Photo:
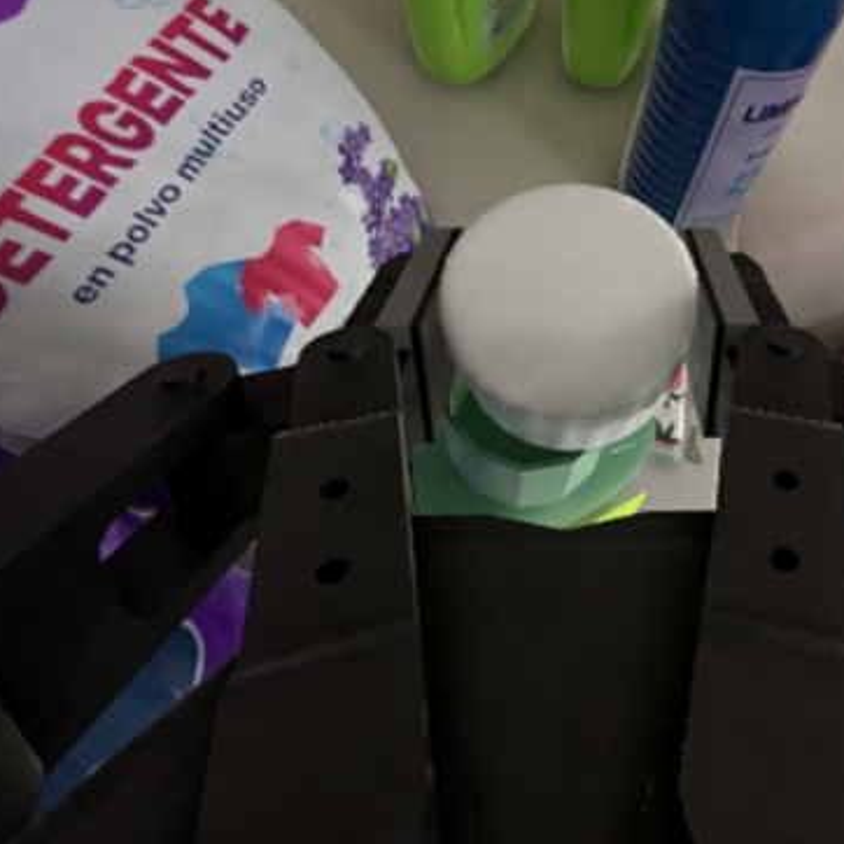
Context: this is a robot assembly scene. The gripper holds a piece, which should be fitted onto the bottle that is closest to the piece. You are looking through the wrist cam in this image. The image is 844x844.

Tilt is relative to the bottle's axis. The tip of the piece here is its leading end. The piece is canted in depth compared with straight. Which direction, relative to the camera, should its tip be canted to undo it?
Toward the camera

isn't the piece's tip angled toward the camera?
no

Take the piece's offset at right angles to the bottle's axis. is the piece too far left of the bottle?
no

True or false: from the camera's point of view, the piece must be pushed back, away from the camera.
False

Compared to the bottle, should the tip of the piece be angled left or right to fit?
Left.

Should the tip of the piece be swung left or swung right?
It should be swung left.

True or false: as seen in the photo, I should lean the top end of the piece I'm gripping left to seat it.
False
